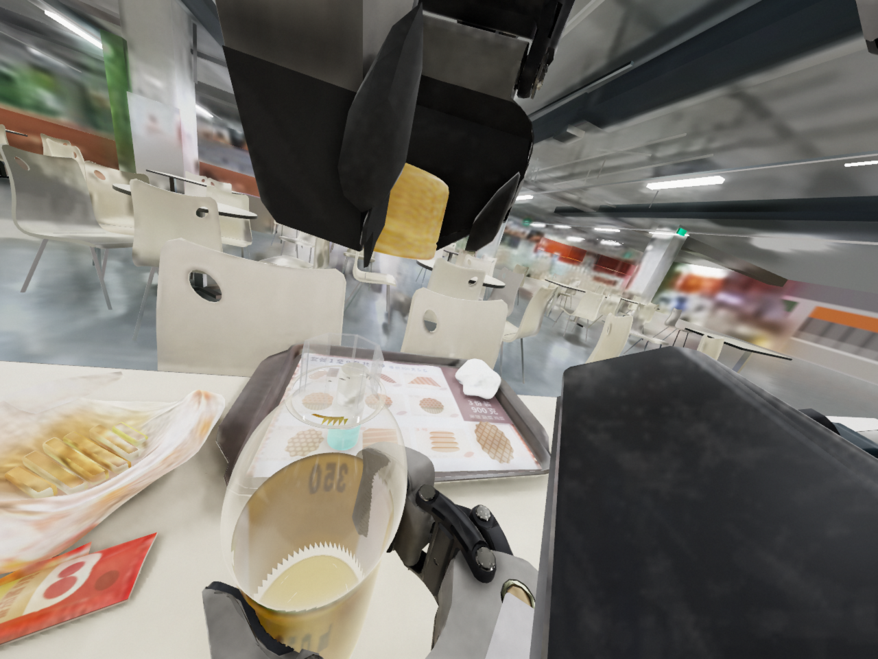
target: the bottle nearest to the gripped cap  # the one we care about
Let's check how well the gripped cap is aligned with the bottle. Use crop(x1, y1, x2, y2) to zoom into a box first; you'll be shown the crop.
crop(220, 170, 450, 400)
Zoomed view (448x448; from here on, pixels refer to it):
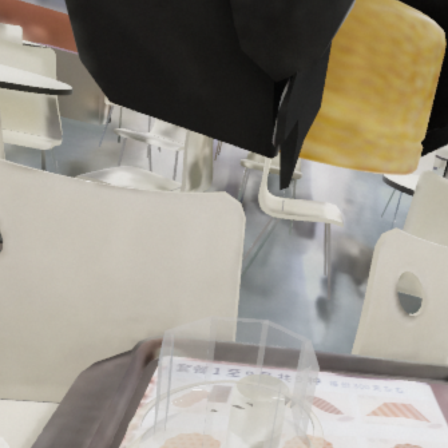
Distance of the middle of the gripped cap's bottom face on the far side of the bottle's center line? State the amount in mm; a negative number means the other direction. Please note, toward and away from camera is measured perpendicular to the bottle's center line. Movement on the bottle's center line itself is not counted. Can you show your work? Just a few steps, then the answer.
Leading end at [308, 142], bottle at [243, 349]
Gap along the axis ≈ 32.5 mm
Pushed straight on, it lands at [270, 358]
Its miss has a component of 5.3 px nearer to the camera
Scale that way ≈ 3.21 px/mm
Offset = 5.3 / 3.21 = 1.7 mm
Answer: -1.7
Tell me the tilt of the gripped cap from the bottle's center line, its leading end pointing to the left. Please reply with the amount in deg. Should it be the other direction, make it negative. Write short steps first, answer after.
Leading end at [308, 142]
10 mm back along its center line: [322, 60]
If it were straight, that would be at [322, 60]
The difference has a component of 0.0 px to the right
At about 8.51 px/mm, that's 0.0 / 8.51 = 0.0 mm
Its rear end leans asin(0.0 / 10) = 0° that way
Answer: 0
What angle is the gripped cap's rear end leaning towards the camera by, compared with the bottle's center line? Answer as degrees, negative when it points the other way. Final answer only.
1
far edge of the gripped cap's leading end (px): [307, 129]
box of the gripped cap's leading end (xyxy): [184, 110, 415, 176]
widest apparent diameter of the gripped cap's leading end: 238 px
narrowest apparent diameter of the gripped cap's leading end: 30 px
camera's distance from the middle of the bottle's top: 8.2 cm
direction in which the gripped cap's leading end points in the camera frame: [-0.26, 0.89, 0.37]
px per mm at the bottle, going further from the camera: 3.2
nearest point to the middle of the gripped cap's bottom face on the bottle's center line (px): [276, 133]
